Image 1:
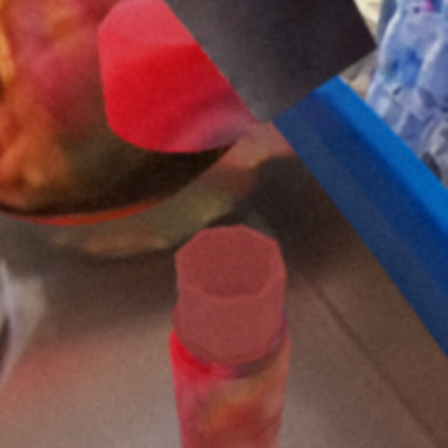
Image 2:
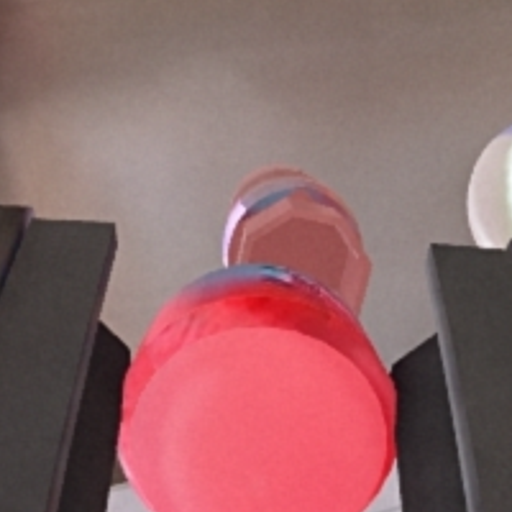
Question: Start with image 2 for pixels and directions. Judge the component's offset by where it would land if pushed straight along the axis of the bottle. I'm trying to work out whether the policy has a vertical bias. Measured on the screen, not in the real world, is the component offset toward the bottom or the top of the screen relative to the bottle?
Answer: Bottom
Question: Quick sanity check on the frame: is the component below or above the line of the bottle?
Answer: Below
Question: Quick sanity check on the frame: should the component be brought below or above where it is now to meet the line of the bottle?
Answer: Above
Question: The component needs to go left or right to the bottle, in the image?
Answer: Right
